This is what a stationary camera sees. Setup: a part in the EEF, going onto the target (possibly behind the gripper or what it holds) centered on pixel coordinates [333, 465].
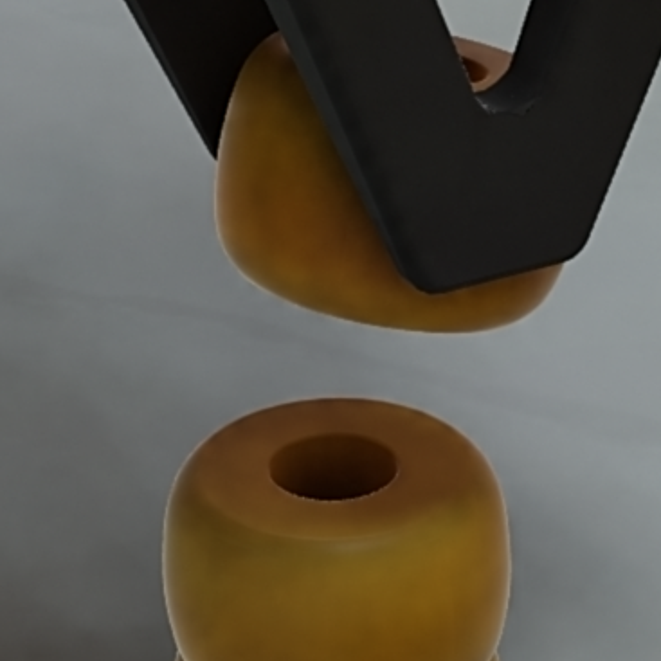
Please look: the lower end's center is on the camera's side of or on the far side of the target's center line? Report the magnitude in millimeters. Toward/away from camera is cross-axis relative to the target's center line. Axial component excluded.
3.8 mm to the camera's side
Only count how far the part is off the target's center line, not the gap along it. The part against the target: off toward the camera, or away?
toward the camera
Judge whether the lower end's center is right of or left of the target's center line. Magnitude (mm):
4.1 mm right
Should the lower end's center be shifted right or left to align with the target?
Left
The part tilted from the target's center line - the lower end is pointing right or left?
Left
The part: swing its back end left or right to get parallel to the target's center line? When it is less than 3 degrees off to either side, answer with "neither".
Left
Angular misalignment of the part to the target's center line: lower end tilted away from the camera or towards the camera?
Towards
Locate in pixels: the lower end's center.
(379, 286)
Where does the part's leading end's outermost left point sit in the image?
(218, 259)
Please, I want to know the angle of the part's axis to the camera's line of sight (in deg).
74
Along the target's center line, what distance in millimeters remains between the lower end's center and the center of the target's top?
18.6 mm
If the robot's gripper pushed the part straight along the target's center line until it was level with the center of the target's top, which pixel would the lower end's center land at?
(384, 487)
